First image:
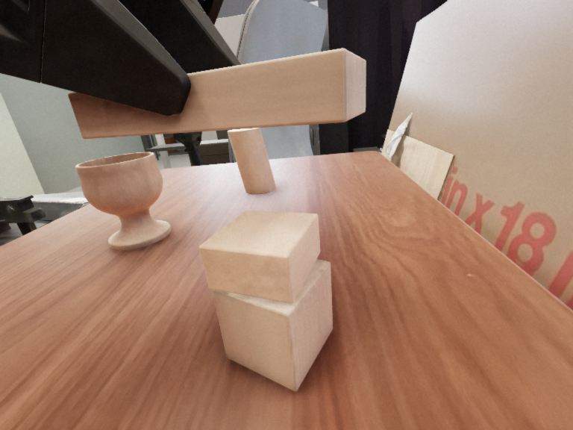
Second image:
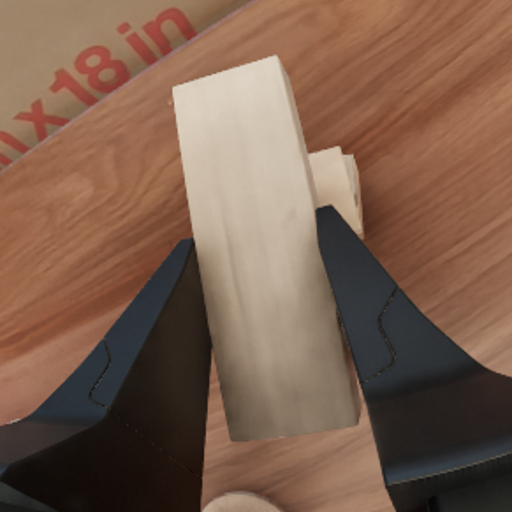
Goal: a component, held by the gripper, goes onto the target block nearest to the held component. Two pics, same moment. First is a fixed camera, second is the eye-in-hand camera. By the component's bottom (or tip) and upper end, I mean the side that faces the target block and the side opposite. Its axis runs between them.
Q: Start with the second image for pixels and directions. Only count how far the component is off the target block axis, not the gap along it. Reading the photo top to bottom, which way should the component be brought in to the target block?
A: Toward the top
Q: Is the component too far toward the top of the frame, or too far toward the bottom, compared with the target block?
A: Too far toward the bottom
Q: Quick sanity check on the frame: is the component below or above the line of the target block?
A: Below
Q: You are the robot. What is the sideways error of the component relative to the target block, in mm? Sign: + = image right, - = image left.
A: -5.2 mm
